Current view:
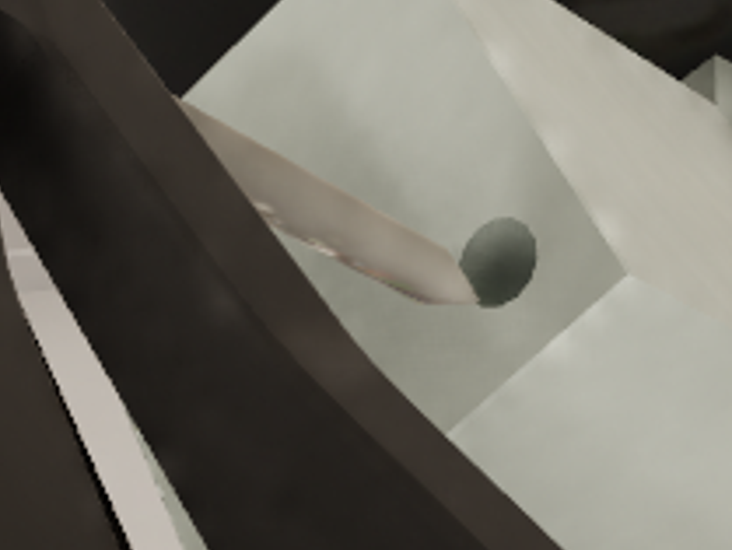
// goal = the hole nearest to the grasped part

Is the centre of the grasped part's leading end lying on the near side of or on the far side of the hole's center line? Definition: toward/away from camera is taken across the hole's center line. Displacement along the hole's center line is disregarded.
near side
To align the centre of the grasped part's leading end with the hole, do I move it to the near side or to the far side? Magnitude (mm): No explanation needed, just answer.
3 mm to the far side
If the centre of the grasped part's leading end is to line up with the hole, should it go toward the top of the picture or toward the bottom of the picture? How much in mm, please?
3 mm up
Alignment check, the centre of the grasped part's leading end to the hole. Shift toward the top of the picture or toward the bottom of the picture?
up
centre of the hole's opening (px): (497, 262)
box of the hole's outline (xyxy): [459, 217, 536, 307]
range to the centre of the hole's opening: 15.8 cm
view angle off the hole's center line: 40 degrees
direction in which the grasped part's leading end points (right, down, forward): [0.66, 0.39, 0.64]
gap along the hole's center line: 4 mm
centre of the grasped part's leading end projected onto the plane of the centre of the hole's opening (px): (508, 315)
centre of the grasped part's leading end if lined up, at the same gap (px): (463, 245)
